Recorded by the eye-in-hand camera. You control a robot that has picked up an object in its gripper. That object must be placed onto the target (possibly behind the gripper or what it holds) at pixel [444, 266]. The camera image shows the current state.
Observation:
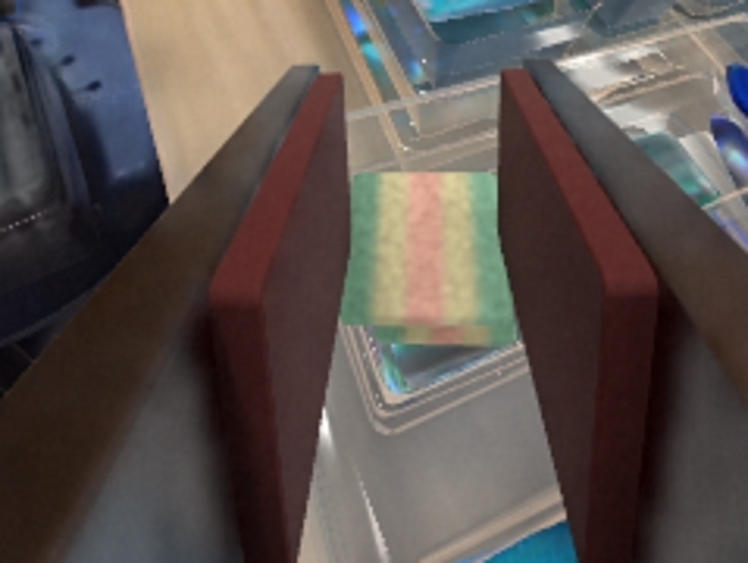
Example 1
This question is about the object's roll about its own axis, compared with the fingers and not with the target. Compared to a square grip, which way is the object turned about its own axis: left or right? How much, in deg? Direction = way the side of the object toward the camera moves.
Left, 1°
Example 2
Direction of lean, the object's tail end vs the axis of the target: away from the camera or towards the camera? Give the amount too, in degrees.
Away, 7°
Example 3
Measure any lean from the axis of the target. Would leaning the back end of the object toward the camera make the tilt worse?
No
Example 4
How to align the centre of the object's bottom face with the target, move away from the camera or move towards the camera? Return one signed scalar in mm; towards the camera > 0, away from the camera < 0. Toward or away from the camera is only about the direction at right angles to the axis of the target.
-4
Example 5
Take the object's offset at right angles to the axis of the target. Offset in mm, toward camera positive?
4 mm
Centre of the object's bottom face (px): [424, 247]
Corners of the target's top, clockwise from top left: [378, 199], [503, 204], [518, 342], [373, 340]
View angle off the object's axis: 32°
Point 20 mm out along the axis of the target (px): [466, 208]
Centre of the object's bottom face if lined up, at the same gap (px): [458, 227]
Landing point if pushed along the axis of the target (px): [413, 285]
